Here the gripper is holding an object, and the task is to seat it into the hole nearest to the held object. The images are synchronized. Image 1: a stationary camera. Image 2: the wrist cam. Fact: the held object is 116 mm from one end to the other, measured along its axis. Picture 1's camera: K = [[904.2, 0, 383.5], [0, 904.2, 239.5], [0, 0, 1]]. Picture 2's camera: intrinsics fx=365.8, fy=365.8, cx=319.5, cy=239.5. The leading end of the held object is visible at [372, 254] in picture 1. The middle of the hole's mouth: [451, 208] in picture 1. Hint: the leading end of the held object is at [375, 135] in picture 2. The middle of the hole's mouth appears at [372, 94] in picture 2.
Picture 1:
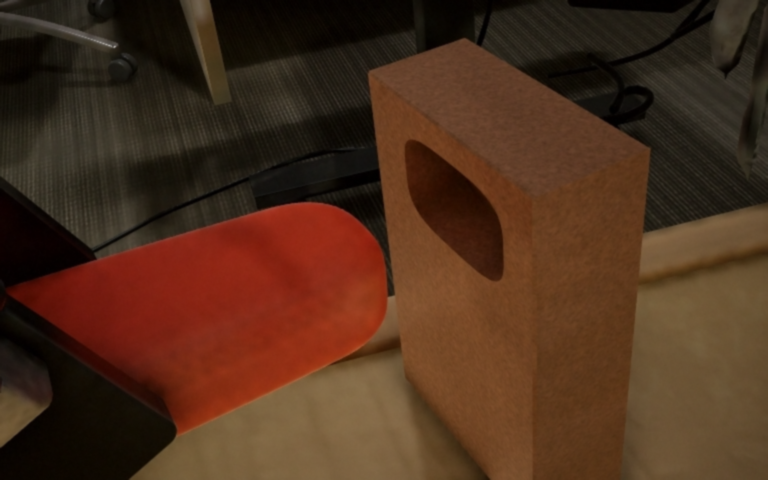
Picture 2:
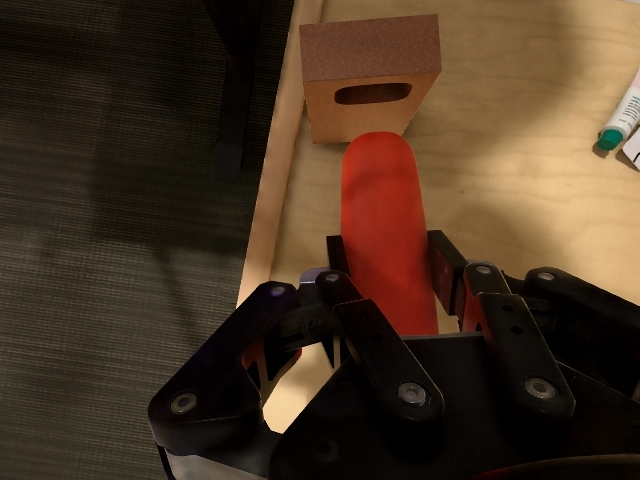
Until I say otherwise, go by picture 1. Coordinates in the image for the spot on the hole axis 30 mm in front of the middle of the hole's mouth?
[314, 265]
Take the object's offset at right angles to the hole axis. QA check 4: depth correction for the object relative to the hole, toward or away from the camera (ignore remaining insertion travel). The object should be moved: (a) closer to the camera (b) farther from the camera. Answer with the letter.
a
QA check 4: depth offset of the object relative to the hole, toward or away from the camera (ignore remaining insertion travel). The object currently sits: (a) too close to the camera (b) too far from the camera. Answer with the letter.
b
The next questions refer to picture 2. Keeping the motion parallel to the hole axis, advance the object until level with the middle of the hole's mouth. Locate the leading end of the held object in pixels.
[372, 96]
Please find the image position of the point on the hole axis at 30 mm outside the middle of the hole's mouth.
[376, 158]
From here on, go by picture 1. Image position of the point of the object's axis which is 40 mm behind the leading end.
[172, 329]
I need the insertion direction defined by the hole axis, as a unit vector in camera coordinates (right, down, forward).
[0.87, -0.36, 0.34]
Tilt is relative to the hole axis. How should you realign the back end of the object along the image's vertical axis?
Tilt it down
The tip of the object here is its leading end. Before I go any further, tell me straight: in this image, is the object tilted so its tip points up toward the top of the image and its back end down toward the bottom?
No
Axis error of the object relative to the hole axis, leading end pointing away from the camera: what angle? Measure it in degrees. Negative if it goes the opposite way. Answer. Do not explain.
2
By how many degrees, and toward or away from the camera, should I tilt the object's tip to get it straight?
2 degrees, toward the camera.
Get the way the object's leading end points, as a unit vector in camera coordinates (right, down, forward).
[0.88, -0.32, 0.36]
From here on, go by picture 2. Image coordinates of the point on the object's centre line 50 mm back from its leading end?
[382, 240]
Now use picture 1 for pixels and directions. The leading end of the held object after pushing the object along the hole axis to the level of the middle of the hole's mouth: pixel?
[453, 220]
